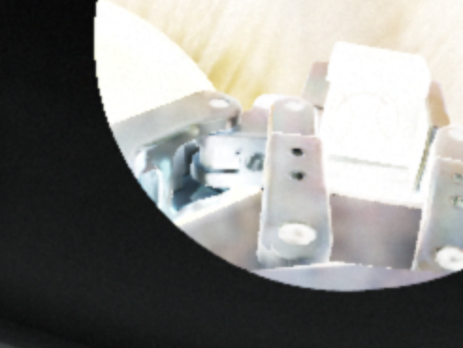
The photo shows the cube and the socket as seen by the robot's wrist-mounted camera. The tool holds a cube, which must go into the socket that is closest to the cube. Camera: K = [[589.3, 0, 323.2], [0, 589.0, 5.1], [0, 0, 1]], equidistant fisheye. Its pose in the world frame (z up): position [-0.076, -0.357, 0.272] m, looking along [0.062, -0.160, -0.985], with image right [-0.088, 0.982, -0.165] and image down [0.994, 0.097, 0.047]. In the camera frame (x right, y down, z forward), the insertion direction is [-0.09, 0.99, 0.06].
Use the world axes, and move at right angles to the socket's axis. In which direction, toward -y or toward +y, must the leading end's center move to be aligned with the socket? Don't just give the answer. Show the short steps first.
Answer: Move to the right ≈ 2.2 mm, along [0.00, 1.00, -0.06]
Move further from the camera ≈ 11.4 mm, along [0.00, -0.06, -1.00]
y: 2.2 × 1.0 + 11.4 × -0.06 = 1.5 mm
So: +y

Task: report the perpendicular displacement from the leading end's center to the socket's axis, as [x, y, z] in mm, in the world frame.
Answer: [0.0, 1.5, -11.5]

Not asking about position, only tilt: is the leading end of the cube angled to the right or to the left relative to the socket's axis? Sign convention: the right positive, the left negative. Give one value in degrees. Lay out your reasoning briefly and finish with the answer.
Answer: Leading end at [363, 144]
20 mm back along its center line: [374, 86]
If it were straight, that would be at [370, 84]
The difference has a component of 4.9 px to the right
At about 3.11 px/mm, that's 4.9 / 3.11 = 1.6 mm
Its tail end leans asin(1.6 / 20) = 5° that way, so its leading end points to the left
So: -5

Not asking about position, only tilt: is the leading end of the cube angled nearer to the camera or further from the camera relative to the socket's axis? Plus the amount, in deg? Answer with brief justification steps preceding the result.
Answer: If it were straight, the cube would be seen about 73° from end-on
It's seen about 70° from end-on
Its tail end leans 73 - 70 = 3° nearer to the camera, so its leading end points further from the camera
So: further, 3°

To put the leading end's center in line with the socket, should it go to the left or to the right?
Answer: right

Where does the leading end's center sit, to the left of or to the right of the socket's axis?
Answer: left

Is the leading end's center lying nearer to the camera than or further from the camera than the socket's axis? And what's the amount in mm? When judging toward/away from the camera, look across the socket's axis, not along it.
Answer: Can't tell exactly from this view: probably between 13.0 mm nearer and 3.0 mm nearer. A closer look or another angle would help.

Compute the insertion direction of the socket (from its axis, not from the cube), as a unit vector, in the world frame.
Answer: [1.00, 0.00, 0.00]
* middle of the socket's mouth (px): [369, 150]
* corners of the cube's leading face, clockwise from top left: [322, 122], [406, 136], [411, 168], [313, 152]
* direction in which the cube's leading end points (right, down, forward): [-0.16, 0.98, 0.12]
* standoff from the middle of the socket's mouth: 5.6 mm
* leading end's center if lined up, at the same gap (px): [371, 135]
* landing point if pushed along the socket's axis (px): [362, 160]
